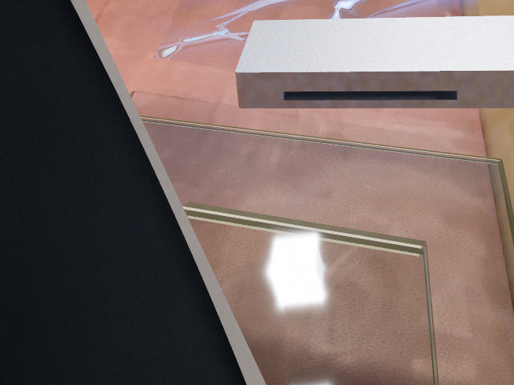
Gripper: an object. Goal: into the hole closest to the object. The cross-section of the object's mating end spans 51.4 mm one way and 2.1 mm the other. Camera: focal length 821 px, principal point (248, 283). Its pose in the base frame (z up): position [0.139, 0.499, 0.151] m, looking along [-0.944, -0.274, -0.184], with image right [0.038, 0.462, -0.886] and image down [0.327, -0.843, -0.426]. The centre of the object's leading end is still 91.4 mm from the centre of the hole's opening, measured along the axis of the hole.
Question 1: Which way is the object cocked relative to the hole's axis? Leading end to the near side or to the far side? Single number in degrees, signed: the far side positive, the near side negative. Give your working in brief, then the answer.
If it were straight, the object would be seen about 36° from end-on
It's seen about 36° from end-on
Its back end leans 36 - 36 = 0°
Final answer: 0

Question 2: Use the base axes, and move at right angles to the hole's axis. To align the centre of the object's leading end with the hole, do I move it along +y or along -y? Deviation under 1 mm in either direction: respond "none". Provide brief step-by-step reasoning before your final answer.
Move right ≈ 11.7 mm, along [0.17, 0.38, -0.91]
Move to the far side ≈ 16.3 mm, along [-0.37, -0.83, -0.41]
y: 11.7 × 0.38 + 16.3 × -0.83 = -9.1 mm
Final answer: -y

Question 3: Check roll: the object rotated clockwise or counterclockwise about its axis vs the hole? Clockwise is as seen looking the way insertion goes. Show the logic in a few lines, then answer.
Across its leading end, its midline runs from (185, 205) to (424, 241)
Matched to the hole, that would run from (186, 222) to (427, 223)
So it's rolled about 10° clockwise
Final answer: clockwise

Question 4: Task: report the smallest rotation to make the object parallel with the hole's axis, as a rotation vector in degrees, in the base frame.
[-1, -2, -1]

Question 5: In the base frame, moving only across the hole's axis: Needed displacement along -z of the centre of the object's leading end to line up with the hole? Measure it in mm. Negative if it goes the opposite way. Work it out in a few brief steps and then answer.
Move right ≈ 11.7 mm, along [0.17, 0.38, -0.91]
Move to the far side ≈ 16.3 mm, along [-0.37, -0.83, -0.41]
z: 11.7 × -0.91 + 16.3 × -0.41 = -17.3 mm
Final answer: 17.3

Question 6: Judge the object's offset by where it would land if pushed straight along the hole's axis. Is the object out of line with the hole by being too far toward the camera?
Yes

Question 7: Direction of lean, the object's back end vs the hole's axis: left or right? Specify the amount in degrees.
2° right

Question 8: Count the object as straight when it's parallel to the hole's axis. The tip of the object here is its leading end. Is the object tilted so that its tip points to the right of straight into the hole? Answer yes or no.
no

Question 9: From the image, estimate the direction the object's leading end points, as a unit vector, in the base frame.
[-0.92, 0.39, 0.03]
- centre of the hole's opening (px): (368, 95)
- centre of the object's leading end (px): (304, 223)
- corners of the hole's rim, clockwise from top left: (283, 91), (457, 90), (456, 99), (283, 100)
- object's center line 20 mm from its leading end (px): (297, 285)
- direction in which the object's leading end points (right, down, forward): [0.12, -0.65, 0.75]
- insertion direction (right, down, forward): [0.15, -0.64, 0.75]
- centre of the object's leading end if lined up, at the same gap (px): (351, 289)
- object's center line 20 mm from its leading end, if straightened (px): (294, 284)
